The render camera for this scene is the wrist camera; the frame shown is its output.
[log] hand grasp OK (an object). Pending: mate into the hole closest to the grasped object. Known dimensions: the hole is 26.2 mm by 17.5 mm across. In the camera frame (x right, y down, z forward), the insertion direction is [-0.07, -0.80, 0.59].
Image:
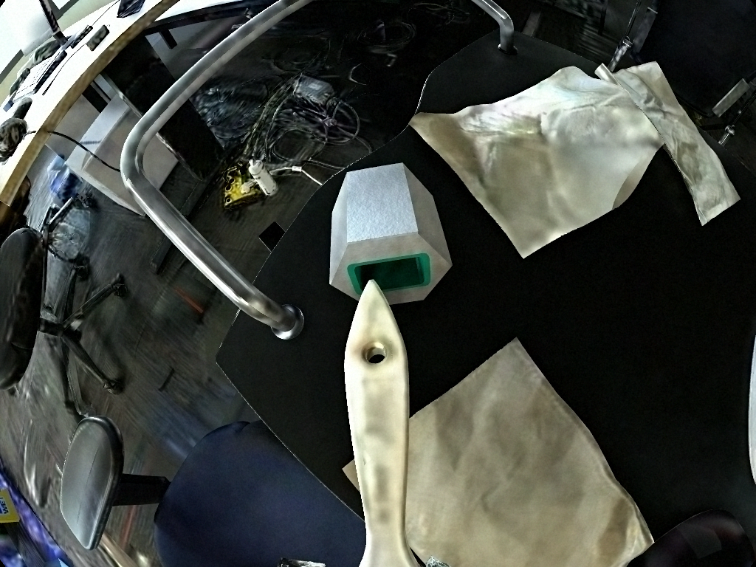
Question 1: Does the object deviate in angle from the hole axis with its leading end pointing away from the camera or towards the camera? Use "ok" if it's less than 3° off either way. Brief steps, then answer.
Leading end at (373, 286)
50 mm back along its center line: (380, 417)
If it were straight, that would be at (382, 415)
The difference has a component of 2.9 px away from the camera
At about 0.68 px/mm, that's 2.9 / 0.68 = 4.3 mm
Its rear end leans asin(4.3 / 50) = 5° that way, so its leading end points towards the camera
Answer: towards

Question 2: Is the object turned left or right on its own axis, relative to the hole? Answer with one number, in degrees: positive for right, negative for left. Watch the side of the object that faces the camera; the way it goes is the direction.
+3

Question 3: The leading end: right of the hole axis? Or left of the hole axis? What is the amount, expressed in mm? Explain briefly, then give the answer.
Leading end at (373, 286), hole at (390, 275)
Gap along the axis ≈ 3.2 mm
Pushed straight in, it lands at (372, 279)
Its miss has a component of 18.3 px left
Scale that way ≈ 2.56 px/mm
Offset = 18.3 / 2.56 = 7.1 mm
Answer: left, 7.1 mm

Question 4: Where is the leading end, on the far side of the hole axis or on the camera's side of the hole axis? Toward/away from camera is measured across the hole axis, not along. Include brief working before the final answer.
Leading end at (373, 286), hole at (390, 275)
Gap along the axis ≈ 3.2 mm
Pushed straight in, it lands at (372, 279)
Its miss has a component of 2.3 px away from the camera
Scale that way ≈ 1.55 px/mm
Offset = 2.3 / 1.55 = 1.5 mm
Answer: far side

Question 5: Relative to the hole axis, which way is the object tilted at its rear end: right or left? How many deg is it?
left, 1°

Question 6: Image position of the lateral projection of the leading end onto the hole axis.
(391, 282)

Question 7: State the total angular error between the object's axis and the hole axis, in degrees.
5°
